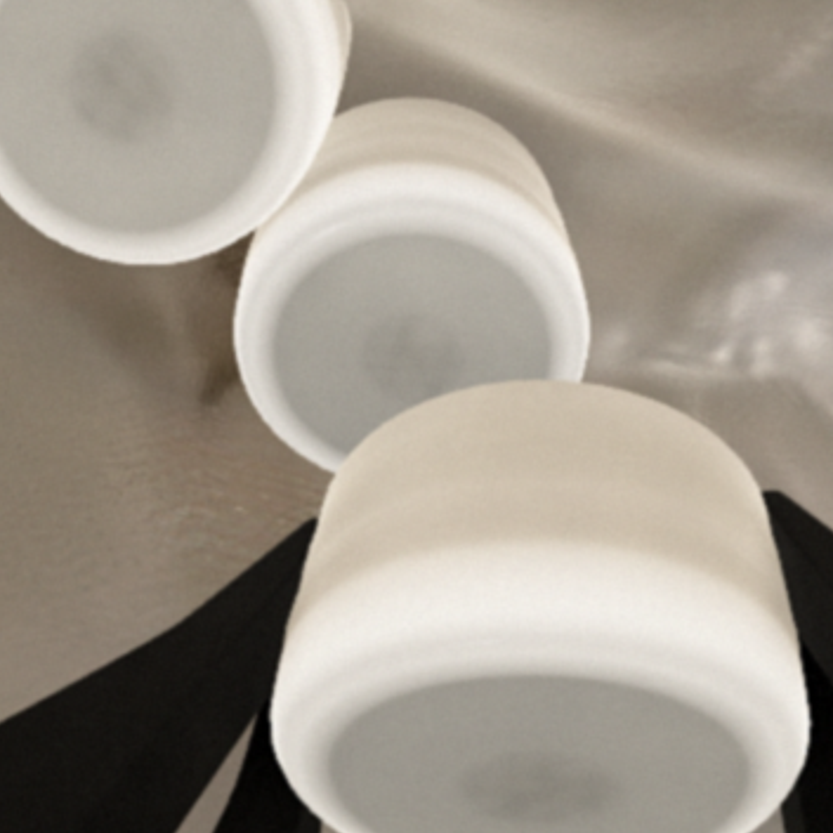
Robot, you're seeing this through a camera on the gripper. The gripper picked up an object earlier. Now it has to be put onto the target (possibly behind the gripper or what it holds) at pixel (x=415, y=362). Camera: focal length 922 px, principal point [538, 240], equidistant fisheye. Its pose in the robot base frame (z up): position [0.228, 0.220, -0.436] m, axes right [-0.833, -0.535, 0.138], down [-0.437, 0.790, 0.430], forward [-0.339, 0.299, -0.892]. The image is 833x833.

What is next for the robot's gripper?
Swing the object's tail end 9.2° to the right, pivoting on its leading end. Move the object 13 mm to the left and 9 mm nearer to the camera. Then push it straight on.

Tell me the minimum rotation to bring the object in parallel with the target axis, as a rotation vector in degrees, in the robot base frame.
[5, -8, 0]

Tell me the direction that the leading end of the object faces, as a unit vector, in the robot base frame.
[-0.13, -0.09, -0.99]

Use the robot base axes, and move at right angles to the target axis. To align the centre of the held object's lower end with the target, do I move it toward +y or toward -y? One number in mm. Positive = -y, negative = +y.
-1

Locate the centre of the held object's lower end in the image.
[544, 563]

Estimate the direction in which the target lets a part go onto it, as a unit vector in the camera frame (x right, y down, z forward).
[-0.14, -0.43, 0.89]

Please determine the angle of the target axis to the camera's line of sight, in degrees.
33.0°

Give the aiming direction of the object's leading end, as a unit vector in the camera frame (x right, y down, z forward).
[0.02, -0.44, 0.90]

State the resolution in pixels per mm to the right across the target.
7.0

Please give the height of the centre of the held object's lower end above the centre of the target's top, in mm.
34 mm

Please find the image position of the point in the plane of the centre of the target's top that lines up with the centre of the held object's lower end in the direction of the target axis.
[511, 401]
